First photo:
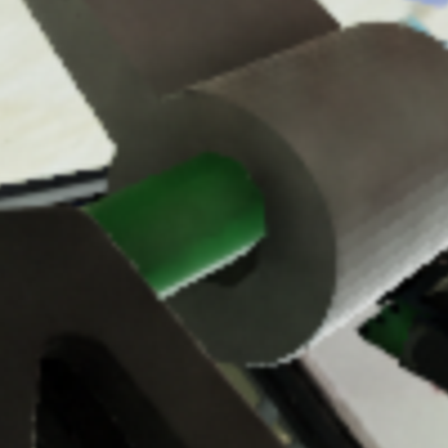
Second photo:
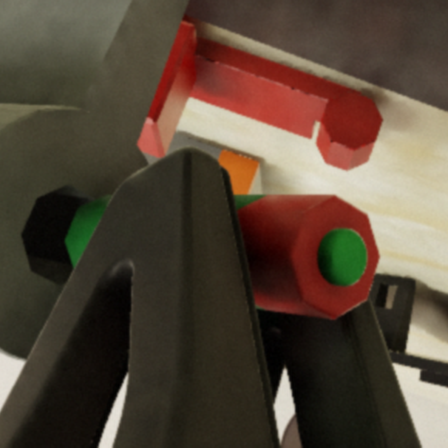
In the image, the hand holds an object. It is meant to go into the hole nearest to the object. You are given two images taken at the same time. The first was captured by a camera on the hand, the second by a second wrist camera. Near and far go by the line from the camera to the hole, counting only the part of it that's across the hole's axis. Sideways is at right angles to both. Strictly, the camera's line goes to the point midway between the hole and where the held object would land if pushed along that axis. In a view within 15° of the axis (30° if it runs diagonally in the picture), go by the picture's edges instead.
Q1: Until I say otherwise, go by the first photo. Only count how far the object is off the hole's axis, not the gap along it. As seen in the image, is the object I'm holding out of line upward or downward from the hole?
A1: upward

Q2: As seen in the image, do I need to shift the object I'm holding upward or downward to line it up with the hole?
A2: downward

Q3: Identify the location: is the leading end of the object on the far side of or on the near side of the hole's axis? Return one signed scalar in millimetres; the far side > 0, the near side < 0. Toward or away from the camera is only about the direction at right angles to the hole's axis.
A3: -6

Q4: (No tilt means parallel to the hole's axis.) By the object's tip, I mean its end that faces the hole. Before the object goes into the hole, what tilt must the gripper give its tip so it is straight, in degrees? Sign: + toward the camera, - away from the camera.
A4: -9°

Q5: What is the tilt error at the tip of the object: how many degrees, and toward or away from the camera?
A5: 9° toward the camera
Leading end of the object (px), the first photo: (229, 200)
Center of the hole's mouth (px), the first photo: (213, 234)
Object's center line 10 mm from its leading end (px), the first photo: (167, 231)
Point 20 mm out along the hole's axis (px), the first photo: (99, 292)
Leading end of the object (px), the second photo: (103, 240)
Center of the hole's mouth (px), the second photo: (64, 234)
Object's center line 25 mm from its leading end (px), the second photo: (203, 247)
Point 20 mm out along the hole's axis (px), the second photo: (154, 252)
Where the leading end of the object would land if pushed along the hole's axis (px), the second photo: (100, 239)
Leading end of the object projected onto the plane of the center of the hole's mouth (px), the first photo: (233, 198)
